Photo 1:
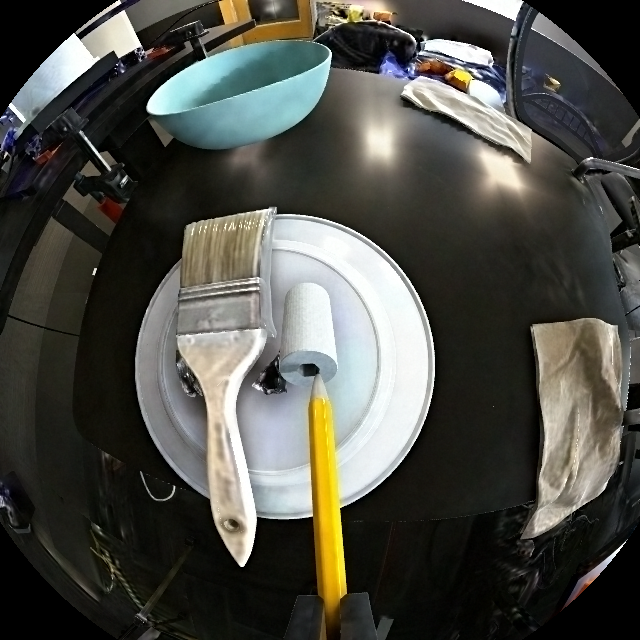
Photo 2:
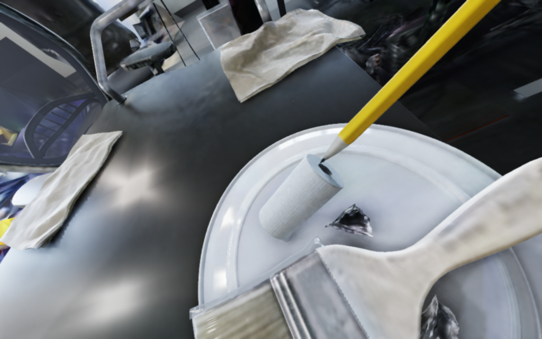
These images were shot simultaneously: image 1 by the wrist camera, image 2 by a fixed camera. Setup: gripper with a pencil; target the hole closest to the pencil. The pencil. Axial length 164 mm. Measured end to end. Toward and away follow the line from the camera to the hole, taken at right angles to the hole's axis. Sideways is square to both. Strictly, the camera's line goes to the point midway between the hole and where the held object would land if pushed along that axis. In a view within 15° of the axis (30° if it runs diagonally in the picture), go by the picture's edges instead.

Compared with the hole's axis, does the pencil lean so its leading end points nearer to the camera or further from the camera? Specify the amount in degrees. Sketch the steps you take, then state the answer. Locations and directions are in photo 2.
If it were straight, the pencil would be seen about 73° from end-on
It's seen about 78° from end-on
Its back end leans 78 - 73 = 5° further from the camera, so its leading end points nearer to the camera
=> Nearer, 5°
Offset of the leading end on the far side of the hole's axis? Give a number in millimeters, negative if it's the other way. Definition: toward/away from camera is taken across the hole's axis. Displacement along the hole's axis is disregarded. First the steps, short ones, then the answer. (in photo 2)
Photo 2: leading end at (320, 162), hole at (325, 169)
Photo 1: leading end at (317, 368), hole at (308, 370)
Let g be the gap along the axis, d the offset away from photo 2's camera, and s the offset to the right in photo 2
s ≈ -3.7 mm
In photo 2 it looks 0.9 mm out along the axis: 0.95 g + 0.3 d + 0.01 s = 0.9
In photo 1 it looks 3.2 mm across the axis (right is positive): 0.54 d - 0.84 s = 3.2
Solving: g = 0.9 mm, d = 0.2 mm
=> 0.2
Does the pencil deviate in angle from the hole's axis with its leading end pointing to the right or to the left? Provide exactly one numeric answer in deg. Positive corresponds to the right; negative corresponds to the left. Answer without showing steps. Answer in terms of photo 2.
-2
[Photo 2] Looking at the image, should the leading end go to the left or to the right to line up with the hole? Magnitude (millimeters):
Right, 3.7 mm
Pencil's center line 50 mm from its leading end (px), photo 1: (326, 515)
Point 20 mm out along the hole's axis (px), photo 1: (309, 418)
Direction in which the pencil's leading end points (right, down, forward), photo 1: [-0.06, -0.72, 0.69]
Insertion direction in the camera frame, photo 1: [-0.05, -0.65, 0.76]
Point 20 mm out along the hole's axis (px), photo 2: (359, 134)
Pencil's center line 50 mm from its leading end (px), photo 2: (426, 57)
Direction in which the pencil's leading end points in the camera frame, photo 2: [-0.59, 0.69, 0.41]
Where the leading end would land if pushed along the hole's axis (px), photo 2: (319, 164)
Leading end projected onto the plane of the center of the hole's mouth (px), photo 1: (317, 366)
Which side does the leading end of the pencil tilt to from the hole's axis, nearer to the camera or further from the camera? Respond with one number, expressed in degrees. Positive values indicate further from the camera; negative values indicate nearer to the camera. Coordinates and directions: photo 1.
-6
